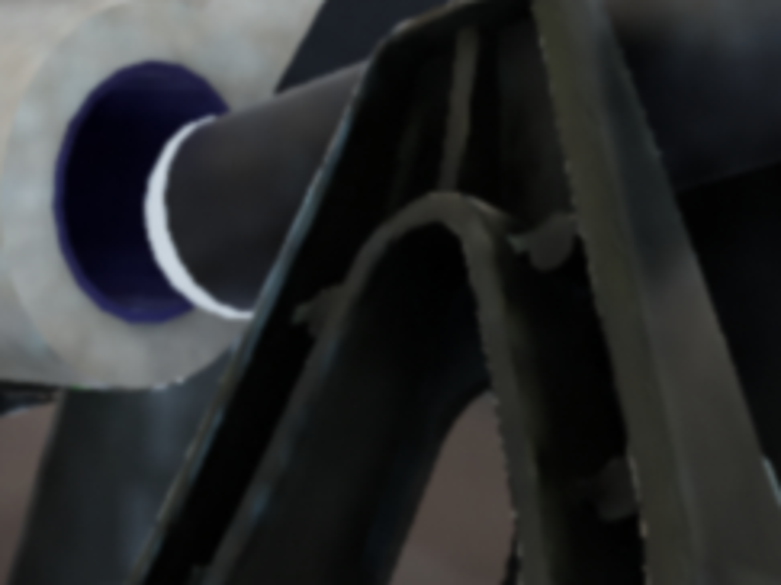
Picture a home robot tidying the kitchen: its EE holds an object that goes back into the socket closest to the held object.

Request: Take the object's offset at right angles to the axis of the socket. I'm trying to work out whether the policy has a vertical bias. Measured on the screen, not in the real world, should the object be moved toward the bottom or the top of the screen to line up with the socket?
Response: Top
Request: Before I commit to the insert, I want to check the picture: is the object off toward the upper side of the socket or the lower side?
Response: It's off toward the lower side in the picture.
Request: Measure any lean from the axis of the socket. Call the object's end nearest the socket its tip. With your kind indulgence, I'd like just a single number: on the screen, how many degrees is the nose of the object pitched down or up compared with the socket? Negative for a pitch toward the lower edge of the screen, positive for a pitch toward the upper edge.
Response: -14°
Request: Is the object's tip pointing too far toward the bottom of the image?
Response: Yes
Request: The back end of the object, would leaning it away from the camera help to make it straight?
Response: Yes
